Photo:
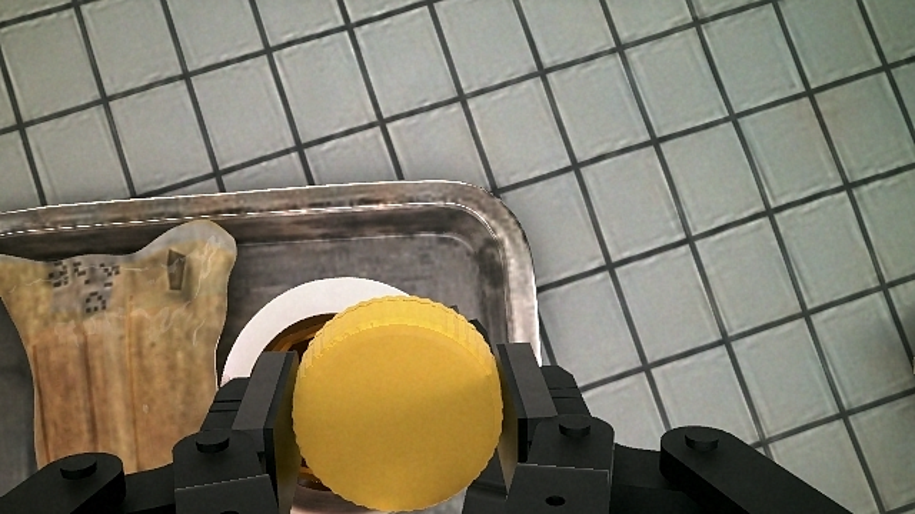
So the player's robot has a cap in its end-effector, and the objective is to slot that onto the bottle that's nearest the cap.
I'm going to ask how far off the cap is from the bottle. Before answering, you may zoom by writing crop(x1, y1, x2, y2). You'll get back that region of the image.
crop(170, 24, 660, 514)
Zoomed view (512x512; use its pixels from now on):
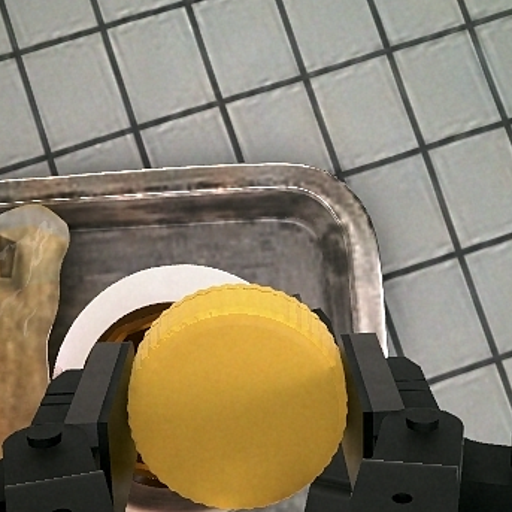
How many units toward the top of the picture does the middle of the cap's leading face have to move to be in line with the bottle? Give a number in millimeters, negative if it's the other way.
-2.9
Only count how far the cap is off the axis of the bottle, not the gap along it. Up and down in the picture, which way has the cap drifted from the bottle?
Up
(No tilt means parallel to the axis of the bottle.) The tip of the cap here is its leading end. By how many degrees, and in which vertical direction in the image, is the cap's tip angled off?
22° up
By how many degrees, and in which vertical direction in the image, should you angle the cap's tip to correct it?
22° down
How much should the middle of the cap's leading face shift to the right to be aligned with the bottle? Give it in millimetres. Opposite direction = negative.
-15.5
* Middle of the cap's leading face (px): (238, 383)
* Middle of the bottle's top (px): (165, 396)
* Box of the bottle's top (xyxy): [82, 314, 247, 479]
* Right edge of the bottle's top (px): (248, 396)
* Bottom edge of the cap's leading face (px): (238, 479)
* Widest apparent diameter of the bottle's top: 168 px
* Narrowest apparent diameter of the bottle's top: 162 px
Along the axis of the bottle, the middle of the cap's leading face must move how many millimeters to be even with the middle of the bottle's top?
Can't tell exactly from nearly end-on: about 0 to 23 mm. A look from the side would settle it.
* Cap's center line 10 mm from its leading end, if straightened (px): (237, 384)
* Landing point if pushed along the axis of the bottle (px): (240, 381)
